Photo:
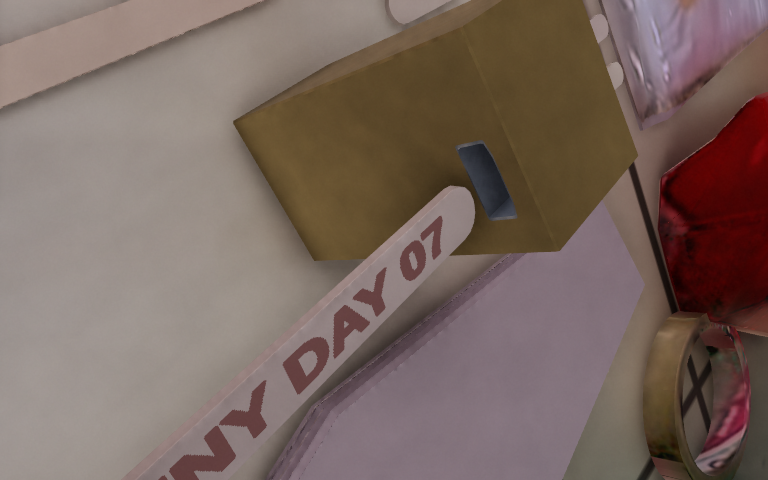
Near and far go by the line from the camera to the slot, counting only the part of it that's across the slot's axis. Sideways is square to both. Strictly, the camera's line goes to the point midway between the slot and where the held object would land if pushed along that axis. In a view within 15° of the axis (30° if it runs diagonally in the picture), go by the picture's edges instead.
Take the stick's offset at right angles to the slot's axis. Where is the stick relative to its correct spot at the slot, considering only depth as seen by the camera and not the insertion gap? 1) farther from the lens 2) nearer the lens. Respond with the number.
1

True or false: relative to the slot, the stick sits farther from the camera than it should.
True

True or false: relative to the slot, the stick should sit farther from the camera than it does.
False

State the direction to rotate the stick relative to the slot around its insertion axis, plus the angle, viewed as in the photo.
counterclockwise, 13°
